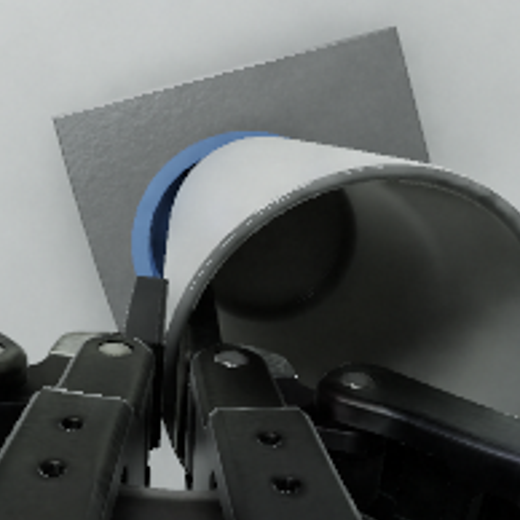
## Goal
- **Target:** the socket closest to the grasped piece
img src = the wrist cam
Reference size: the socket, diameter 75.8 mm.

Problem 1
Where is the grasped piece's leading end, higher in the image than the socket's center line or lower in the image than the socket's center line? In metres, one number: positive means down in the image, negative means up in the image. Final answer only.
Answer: -0.0077
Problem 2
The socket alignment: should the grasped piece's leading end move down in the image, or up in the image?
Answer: Down
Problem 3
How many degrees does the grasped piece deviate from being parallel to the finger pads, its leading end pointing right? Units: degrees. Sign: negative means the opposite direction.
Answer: -4
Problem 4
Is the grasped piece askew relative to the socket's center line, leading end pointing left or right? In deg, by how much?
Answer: 4° left
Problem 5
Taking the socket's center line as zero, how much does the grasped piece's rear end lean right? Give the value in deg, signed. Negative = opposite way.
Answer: 4
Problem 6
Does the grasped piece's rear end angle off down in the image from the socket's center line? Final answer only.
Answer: Yes
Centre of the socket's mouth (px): [248, 247]
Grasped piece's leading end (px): [264, 229]
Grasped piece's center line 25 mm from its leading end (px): [277, 247]
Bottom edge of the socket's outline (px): [251, 341]
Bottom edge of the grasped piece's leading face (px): [265, 317]
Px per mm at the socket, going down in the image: 2.6
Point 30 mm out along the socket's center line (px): [255, 267]
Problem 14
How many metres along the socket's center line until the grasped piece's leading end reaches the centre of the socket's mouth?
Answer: Can't tell exactly when looking along the axis: about 0.0000 to 0.0250 m. A look from the side would settle it.
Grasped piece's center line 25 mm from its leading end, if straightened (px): [271, 244]
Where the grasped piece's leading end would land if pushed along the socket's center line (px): [262, 227]
